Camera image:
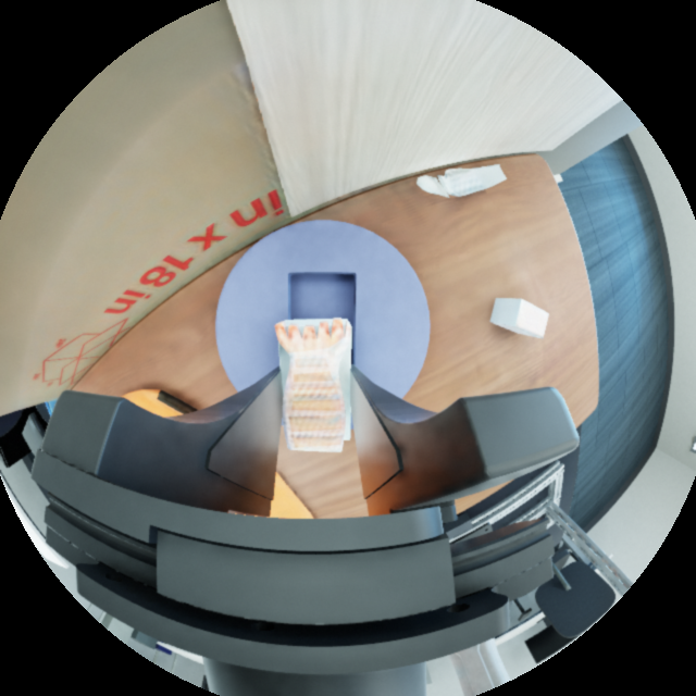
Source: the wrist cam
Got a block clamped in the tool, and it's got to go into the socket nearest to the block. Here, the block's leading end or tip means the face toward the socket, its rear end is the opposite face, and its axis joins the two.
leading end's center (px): [317, 374]
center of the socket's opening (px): [321, 331]
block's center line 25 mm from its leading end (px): [316, 391]
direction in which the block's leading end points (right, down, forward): [-0.08, -0.25, 0.96]
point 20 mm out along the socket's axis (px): [321, 336]
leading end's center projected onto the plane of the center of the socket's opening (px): [317, 373]
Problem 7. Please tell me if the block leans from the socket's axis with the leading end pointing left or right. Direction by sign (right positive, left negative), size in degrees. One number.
0
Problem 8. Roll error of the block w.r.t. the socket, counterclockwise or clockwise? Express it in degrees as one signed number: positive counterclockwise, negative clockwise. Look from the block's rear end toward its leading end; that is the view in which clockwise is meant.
1
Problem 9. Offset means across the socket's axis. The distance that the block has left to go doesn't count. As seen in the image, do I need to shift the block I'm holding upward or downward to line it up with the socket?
upward
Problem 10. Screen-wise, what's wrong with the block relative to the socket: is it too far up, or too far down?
It's too far down on the screen.
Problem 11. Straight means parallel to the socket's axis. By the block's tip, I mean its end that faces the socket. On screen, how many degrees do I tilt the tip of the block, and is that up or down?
4°, down
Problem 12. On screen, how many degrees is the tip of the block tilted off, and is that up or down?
4°, up
